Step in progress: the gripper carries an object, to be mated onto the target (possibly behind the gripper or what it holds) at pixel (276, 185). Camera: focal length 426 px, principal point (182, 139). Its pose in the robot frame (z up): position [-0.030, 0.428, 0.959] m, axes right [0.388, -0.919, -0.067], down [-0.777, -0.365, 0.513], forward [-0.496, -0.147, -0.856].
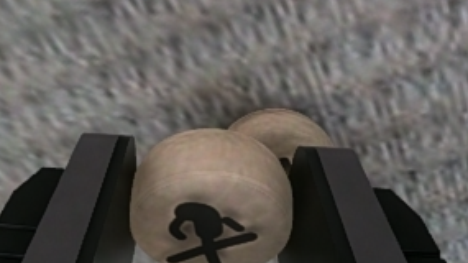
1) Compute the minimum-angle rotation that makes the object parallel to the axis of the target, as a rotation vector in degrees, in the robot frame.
[-4, 9, 0]

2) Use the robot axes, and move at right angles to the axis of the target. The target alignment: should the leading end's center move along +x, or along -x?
-x

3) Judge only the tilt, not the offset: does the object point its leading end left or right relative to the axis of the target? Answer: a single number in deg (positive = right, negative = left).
1

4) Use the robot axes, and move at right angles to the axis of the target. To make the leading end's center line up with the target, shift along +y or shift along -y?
-y

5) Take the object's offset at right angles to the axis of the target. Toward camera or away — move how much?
11 mm away from the camera.

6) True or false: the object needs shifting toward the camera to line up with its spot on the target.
False

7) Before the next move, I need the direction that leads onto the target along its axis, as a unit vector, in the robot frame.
[0.00, 0.00, -1.00]

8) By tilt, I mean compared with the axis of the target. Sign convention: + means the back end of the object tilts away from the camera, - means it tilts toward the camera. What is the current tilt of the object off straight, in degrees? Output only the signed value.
+10
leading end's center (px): (210, 180)
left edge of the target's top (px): (216, 190)
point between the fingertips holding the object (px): (210, 220)
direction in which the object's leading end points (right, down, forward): [0.06, -0.65, 0.75]
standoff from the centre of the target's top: 11 mm
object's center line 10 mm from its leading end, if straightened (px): (209, 222)
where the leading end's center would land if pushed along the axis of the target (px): (210, 145)
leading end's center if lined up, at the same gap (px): (284, 224)
